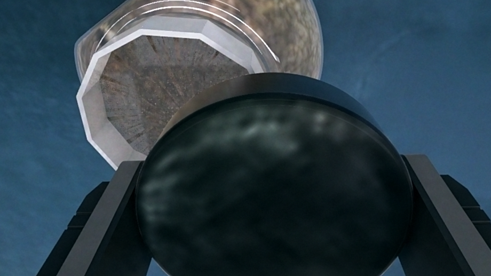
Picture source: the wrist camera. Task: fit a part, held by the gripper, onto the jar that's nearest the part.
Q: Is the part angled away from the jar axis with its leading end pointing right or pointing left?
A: Right
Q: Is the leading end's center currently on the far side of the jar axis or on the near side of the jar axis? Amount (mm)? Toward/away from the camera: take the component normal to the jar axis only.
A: Far side, 5 mm
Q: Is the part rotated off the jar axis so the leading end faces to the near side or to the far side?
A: Far side
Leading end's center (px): (270, 187)
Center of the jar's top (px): (177, 125)
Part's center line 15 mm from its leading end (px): (271, 226)
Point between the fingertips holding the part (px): (270, 186)
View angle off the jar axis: 36°
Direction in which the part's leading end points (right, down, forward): [0.04, -0.46, 0.89]
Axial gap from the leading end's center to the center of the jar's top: 14 mm
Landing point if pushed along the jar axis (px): (269, 153)
